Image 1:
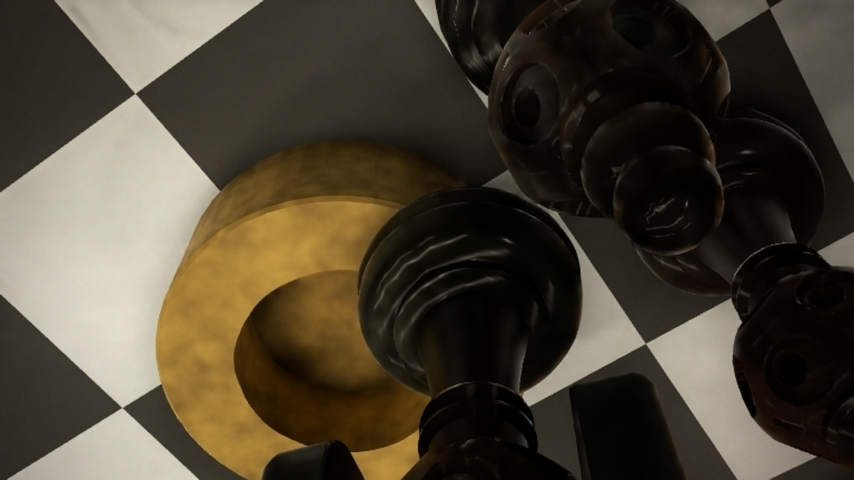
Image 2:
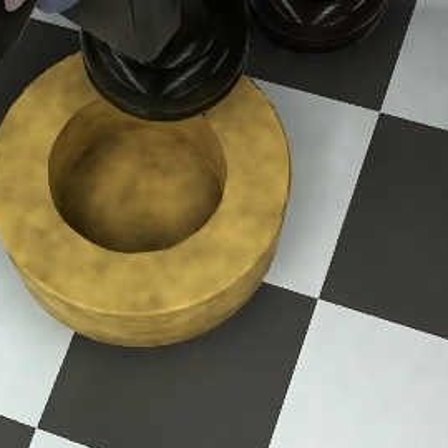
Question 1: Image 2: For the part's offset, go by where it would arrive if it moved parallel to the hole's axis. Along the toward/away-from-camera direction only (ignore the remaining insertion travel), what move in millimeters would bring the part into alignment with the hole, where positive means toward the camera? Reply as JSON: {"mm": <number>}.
{"mm": 21.4}

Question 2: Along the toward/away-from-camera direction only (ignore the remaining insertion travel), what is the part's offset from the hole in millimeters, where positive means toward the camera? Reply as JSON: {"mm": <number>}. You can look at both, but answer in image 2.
{"mm": -21.4}

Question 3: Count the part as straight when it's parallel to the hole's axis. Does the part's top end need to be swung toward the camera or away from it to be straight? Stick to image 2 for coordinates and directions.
The top end needs to be swung away from the camera.

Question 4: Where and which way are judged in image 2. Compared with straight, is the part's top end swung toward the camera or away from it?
The top end is swung toward the camera.

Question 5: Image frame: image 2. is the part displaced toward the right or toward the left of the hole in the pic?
toward the right

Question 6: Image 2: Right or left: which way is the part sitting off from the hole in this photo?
right
